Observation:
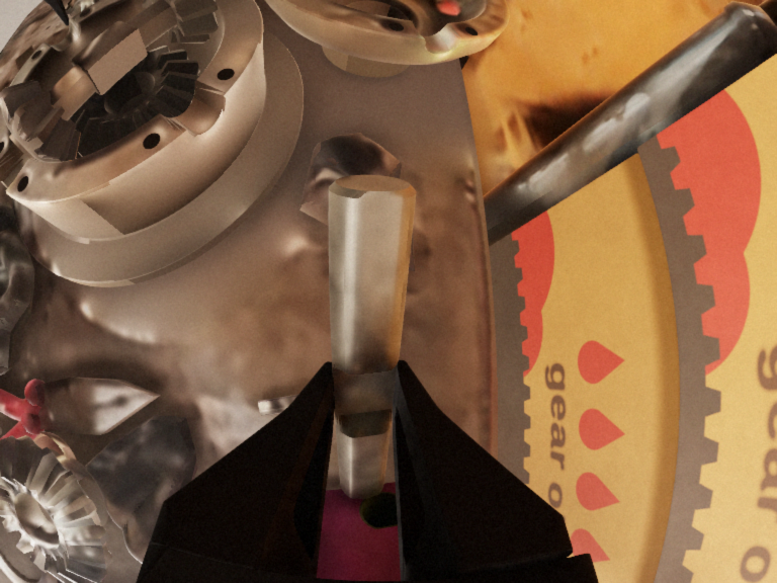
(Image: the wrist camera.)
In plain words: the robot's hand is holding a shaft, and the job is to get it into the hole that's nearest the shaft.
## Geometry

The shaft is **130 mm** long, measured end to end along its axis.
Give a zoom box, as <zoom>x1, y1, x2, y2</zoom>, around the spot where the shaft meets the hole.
<zoom>240, 300, 500, 560</zoom>
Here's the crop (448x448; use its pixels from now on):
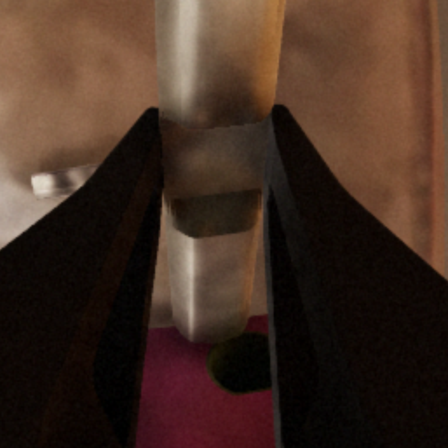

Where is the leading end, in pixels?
[210, 316]

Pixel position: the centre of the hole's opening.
[250, 363]

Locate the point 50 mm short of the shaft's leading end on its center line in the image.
[213, 202]

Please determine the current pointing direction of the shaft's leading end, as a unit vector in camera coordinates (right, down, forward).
[-0.07, 0.86, 0.51]

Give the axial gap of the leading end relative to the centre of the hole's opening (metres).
0.0035 m

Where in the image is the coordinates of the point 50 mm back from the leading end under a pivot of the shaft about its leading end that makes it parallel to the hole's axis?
[214, 169]

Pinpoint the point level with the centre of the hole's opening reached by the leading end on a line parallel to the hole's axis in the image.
[210, 324]

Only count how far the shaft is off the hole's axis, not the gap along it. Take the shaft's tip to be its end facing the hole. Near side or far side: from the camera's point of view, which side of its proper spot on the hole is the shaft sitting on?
Far side

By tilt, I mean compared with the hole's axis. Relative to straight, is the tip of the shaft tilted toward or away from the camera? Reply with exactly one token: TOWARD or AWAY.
AWAY

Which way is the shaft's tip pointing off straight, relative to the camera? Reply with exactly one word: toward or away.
away
